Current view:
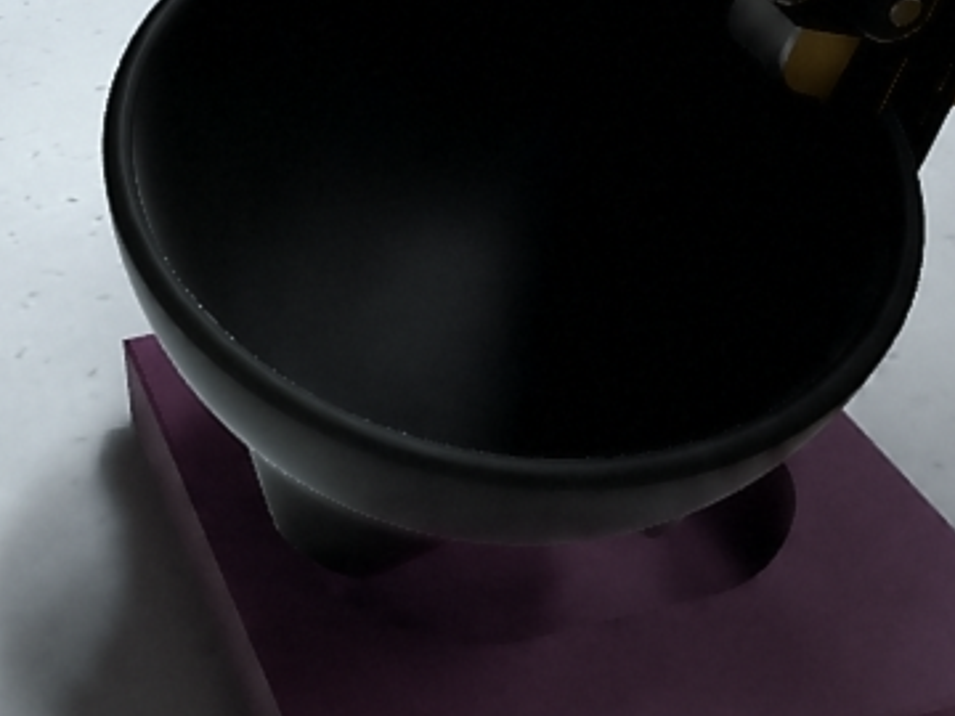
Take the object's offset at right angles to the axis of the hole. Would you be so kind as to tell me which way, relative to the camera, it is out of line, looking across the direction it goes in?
Away from the camera
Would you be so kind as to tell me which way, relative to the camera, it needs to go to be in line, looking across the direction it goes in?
Toward the camera
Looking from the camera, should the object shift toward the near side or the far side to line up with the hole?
Near side
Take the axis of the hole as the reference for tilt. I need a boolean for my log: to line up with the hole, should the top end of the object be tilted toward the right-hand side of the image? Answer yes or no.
no
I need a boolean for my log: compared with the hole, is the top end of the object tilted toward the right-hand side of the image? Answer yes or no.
yes
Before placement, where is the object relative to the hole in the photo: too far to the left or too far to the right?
It's too far to the left.
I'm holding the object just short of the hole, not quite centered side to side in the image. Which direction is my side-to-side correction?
Rightward.
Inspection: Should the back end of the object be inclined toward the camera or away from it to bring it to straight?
The back end should be inclined 16° away from the camera.
